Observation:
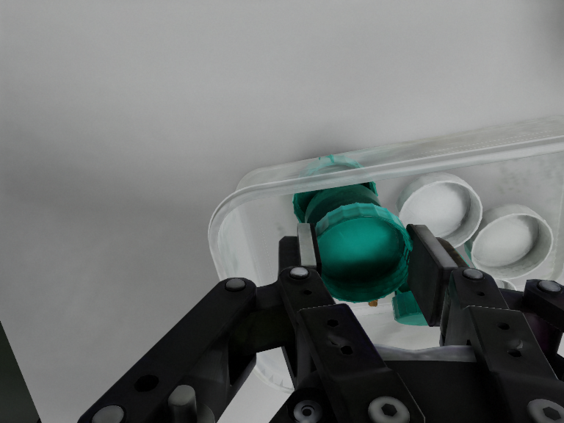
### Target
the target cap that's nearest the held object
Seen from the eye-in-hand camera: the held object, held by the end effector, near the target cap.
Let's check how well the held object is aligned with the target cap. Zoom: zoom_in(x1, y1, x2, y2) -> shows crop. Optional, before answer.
zoom_in(240, 90, 450, 300)
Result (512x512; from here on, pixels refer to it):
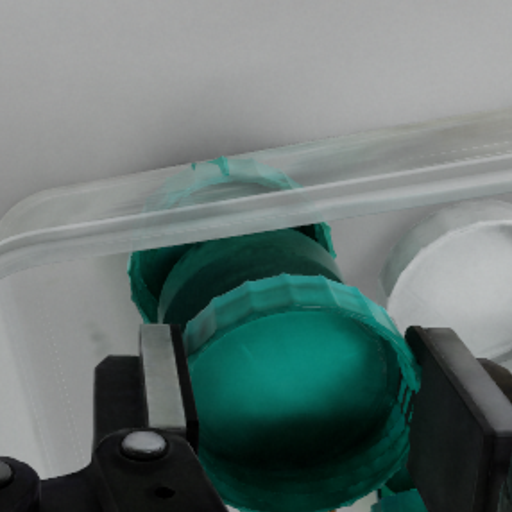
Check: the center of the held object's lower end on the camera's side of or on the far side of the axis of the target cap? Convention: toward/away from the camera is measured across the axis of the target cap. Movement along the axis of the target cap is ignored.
Camera's side
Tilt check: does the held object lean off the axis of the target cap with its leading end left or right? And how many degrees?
Left, 0.5°
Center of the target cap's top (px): [259, 339]
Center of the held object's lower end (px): [284, 376]
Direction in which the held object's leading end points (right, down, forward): [0.01, -0.47, 0.88]
